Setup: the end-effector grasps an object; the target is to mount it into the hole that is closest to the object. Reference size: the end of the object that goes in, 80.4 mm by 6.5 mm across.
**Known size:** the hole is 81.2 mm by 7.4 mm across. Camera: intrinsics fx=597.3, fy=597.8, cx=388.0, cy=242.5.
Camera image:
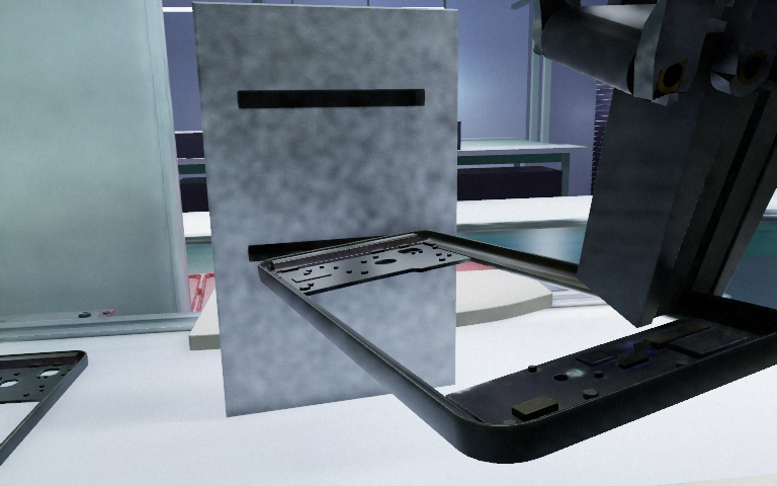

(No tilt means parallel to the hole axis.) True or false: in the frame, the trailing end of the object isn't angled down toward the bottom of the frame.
True
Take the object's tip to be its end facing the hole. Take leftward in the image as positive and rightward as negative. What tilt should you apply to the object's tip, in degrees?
-9°
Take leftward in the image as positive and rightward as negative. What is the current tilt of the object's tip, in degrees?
9°
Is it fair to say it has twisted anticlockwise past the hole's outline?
Yes
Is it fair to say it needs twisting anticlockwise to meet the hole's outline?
No
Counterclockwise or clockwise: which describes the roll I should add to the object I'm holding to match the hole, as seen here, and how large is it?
Clockwise, 5°.
